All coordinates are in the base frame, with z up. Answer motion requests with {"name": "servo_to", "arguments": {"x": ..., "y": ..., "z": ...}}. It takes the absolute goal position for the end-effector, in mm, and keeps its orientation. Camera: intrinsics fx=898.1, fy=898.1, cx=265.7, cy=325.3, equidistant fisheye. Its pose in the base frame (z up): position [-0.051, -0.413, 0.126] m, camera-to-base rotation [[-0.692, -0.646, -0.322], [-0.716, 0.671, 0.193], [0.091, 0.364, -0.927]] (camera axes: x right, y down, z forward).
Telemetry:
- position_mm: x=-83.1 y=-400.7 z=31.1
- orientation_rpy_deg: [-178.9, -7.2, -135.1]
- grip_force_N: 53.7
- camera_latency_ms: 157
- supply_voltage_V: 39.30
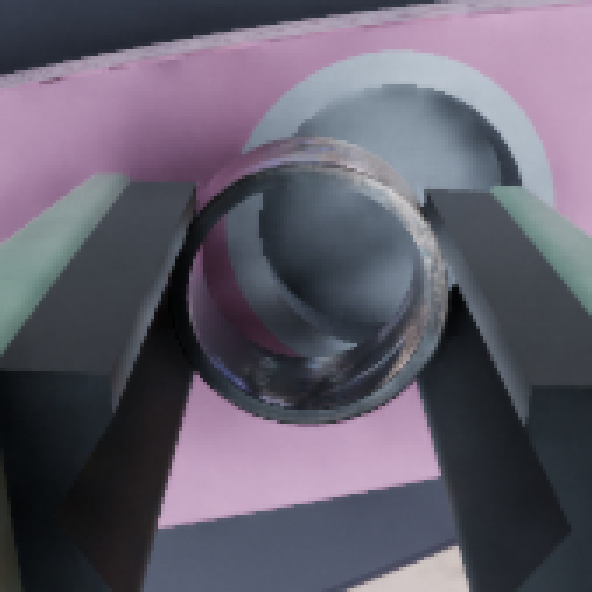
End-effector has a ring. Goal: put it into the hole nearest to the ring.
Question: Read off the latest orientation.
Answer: [-178.9, -7.2, -135.1]
